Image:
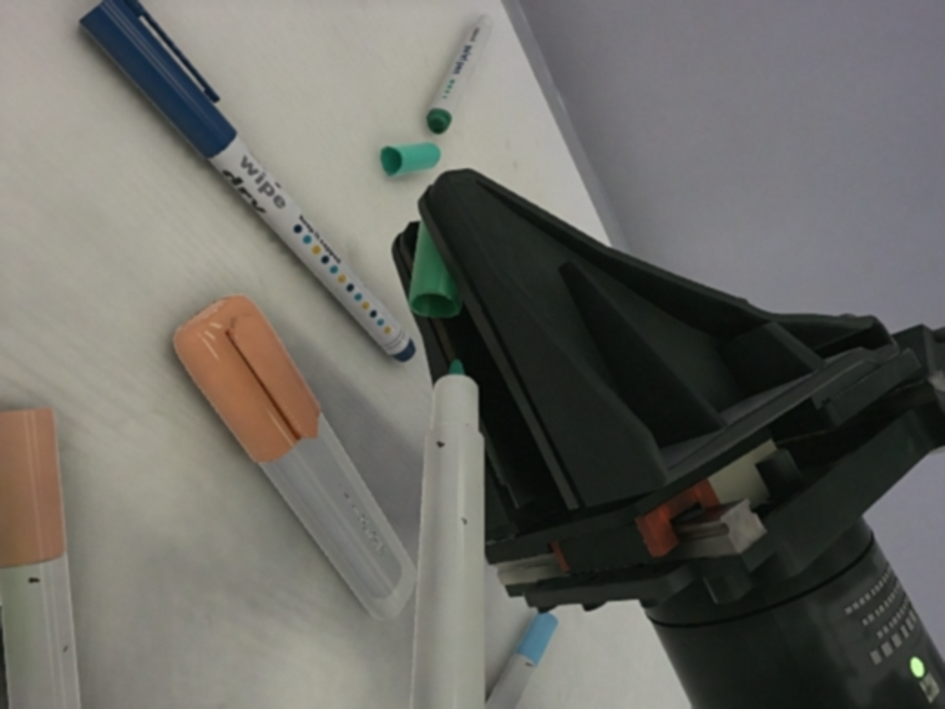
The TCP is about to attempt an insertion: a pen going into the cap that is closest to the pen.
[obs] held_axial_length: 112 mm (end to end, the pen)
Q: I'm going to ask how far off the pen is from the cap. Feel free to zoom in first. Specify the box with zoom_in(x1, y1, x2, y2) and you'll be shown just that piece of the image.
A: zoom_in(360, 230, 690, 560)
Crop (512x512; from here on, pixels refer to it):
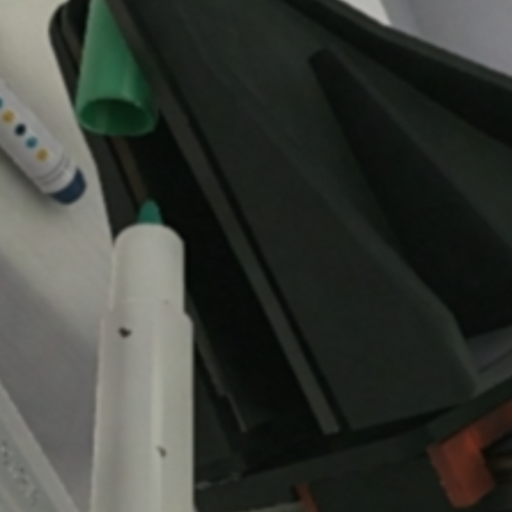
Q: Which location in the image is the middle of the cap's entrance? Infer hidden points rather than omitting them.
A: (114, 116)
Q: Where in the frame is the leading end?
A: (149, 202)
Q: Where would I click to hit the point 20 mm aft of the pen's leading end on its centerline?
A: (146, 331)
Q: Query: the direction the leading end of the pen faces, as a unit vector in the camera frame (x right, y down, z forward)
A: [0.01, -0.83, 0.56]
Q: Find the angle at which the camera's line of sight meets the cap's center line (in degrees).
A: 59
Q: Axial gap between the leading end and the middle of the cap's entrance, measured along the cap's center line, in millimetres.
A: 12 mm
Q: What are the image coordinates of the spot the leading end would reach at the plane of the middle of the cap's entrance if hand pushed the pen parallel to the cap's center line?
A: (157, 127)
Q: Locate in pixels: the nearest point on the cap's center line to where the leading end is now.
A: (105, 192)
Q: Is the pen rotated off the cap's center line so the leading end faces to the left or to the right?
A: left
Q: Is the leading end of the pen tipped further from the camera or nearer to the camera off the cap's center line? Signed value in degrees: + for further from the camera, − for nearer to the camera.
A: 7
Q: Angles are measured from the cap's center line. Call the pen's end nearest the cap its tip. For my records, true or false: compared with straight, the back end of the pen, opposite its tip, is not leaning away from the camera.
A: True
